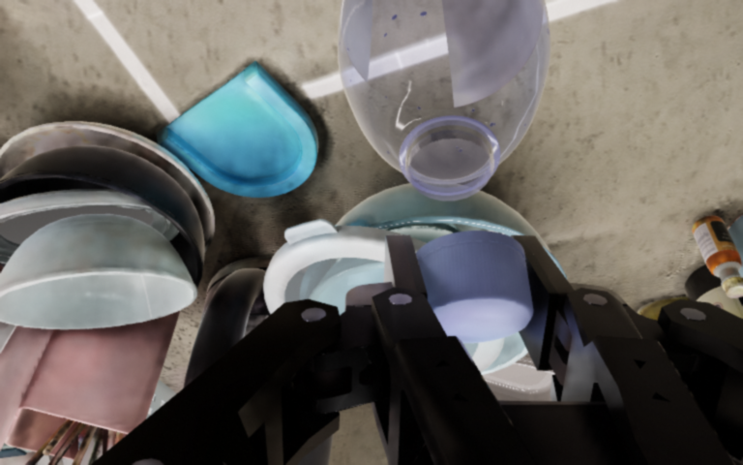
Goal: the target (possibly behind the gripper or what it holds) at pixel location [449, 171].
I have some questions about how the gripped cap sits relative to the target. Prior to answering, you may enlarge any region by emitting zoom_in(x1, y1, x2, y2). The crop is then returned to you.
zoom_in(350, 60, 620, 330)
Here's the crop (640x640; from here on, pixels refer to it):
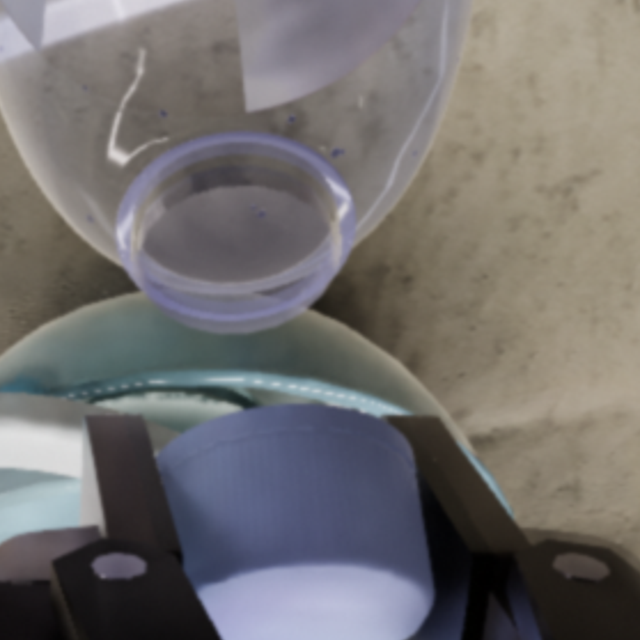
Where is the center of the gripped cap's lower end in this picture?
[278, 472]
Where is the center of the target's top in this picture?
[236, 263]
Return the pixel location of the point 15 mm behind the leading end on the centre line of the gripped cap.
[293, 593]
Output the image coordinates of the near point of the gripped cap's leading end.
[274, 403]
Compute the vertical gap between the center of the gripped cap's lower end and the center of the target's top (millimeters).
29.7 mm
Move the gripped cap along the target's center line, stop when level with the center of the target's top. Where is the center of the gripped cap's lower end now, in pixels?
[262, 295]
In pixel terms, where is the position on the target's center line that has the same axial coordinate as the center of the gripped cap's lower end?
[249, 441]
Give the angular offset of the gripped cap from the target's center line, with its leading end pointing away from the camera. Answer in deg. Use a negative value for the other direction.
-11
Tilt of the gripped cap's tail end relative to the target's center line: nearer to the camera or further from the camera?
further
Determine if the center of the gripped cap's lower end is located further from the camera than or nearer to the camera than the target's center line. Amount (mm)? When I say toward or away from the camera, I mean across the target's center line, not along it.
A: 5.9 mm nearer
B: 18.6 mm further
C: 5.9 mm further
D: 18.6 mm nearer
C
